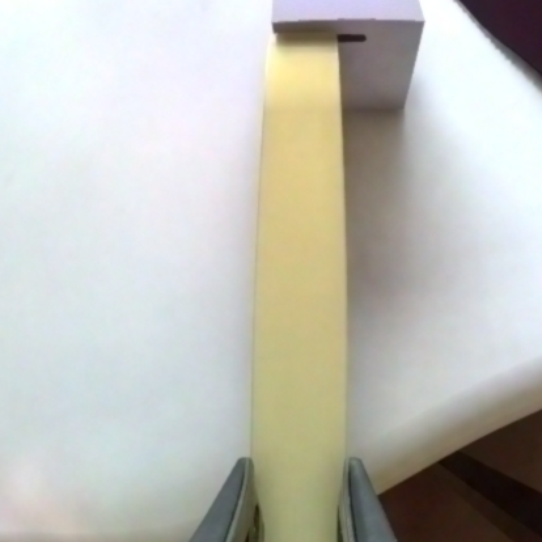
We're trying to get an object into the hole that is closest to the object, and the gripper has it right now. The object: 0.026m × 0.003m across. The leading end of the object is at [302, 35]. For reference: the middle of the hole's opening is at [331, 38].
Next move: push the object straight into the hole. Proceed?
No. Move the object 10.9 mm right and 3.0 mm to the far side. Then guide it straight in.
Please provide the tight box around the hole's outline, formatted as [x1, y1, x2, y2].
[295, 34, 366, 43]
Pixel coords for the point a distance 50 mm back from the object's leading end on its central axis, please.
[301, 141]
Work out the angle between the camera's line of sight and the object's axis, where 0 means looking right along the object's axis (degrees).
42.9°
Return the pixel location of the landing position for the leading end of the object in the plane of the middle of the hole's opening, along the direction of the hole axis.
[302, 34]
